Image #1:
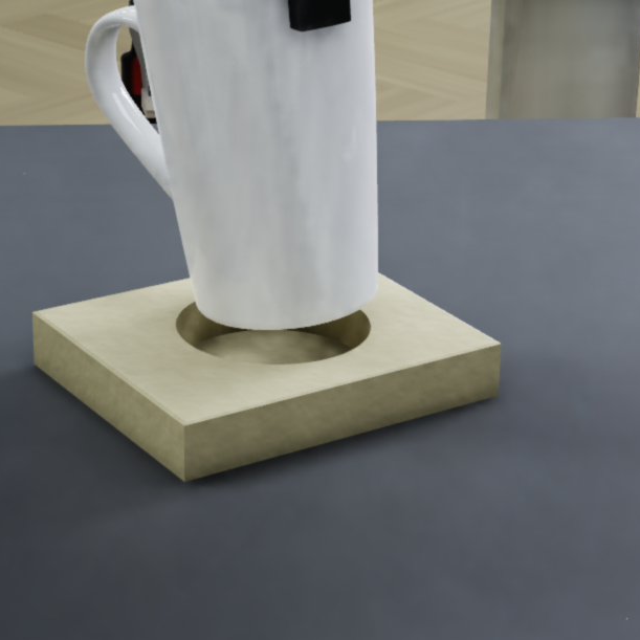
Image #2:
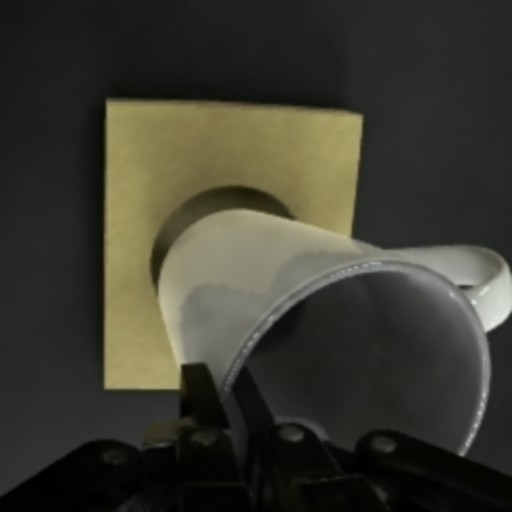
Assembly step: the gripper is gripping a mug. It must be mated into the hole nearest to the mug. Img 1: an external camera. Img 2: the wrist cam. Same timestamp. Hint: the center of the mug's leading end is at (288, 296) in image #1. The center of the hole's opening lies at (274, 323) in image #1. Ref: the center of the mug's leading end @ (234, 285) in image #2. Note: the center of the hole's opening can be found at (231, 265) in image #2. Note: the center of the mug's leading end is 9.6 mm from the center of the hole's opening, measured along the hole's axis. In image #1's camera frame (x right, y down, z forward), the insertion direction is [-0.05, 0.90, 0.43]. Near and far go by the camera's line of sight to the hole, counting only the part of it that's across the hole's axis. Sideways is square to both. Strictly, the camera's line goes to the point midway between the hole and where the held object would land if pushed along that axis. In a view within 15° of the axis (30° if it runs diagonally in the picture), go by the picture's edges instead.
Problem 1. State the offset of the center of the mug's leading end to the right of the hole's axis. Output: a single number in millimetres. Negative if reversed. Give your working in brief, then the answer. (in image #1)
Leading end at (288, 296), hole at (274, 323)
Gap along the axis ≈ 9.6 mm
Pushed straight in, it lands at (287, 320)
Its miss has a component of 13.6 px to the right
Scale that way ≈ 2.67 px/mm
Offset = 13.6 / 2.67 = 5.1 mm
=> 5.1

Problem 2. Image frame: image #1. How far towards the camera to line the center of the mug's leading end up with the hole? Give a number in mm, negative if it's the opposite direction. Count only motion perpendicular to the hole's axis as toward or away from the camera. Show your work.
Image #1: leading end at (288, 296), hole at (274, 323)
Image #2: leading end at (234, 285), hole at (231, 265)
Let g be the gap along the axis, d the offset away from image #1's camera, and s the offset to the right in image #1
s ≈ 5.1 mm
In image #1 it looks 10.2 mm out along the axis: 0.92 g + 0.4 d = 10.2
In image #2 it looks 8.5 mm out along the axis: 0.36 g + 0.84 d + 0.41 s = 8.5
Solving: g = 9.5 mm, d = 3.5 mm
=> 3.5

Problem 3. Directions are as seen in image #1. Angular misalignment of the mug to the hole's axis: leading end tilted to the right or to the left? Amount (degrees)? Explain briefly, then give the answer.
Leading end at (288, 296)
50 mm back along its center line: (274, 169)
If it were straight, that would be at (289, 170)
The difference has a component of 15.7 px to the left
At about 2.75 px/mm, that's 15.7 / 2.75 = 5.7 mm
Its back end leans asin(5.7 / 50) = 7° that way, so its leading end points to the right
=> right, 7 degrees

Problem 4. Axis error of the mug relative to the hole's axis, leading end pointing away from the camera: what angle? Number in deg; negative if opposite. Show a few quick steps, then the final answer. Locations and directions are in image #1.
Leading end at (288, 296)
50 mm back along its center line: (274, 169)
If it were straight, that would be at (289, 170)
The difference has a component of 1.5 px further from the camera
At about 0.92 px/mm, that's 1.5 / 0.92 = 1.6 mm
Its back end leans asin(1.6 / 50) = 2° that way, so its leading end points nearer to the camera
=> -2
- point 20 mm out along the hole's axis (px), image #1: (274, 274)
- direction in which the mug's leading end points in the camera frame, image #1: [0.07, 0.91, 0.40]
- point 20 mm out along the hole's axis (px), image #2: (239, 280)
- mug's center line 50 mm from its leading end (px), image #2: (270, 322)
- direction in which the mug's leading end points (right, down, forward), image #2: [-0.11, -0.31, 0.95]
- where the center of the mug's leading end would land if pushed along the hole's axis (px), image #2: (230, 278)
